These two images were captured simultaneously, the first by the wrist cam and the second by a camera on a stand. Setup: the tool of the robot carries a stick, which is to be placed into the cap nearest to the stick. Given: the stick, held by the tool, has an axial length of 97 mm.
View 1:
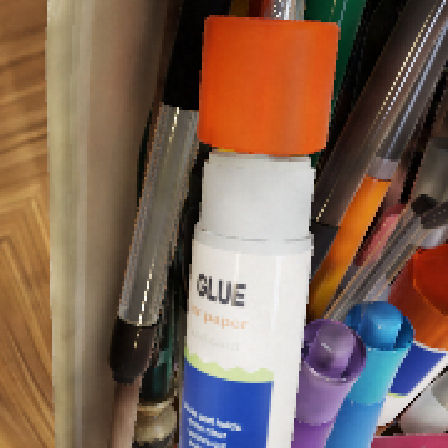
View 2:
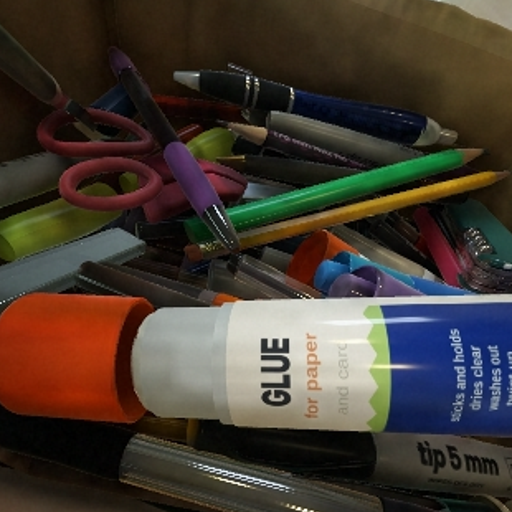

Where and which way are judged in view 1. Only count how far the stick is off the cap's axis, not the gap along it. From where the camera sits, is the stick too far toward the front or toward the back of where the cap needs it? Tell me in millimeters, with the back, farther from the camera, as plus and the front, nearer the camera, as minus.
+1.5 mm
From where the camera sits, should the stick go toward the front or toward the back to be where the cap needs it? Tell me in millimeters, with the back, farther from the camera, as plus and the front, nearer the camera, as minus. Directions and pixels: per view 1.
-1.5 mm
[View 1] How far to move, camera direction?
1.5 mm toward the camera.
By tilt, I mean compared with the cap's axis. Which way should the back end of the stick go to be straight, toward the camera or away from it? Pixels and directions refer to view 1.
Away from the camera, by 7.8°.
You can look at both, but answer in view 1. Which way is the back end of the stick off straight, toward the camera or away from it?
Toward the camera, by 7.8°.
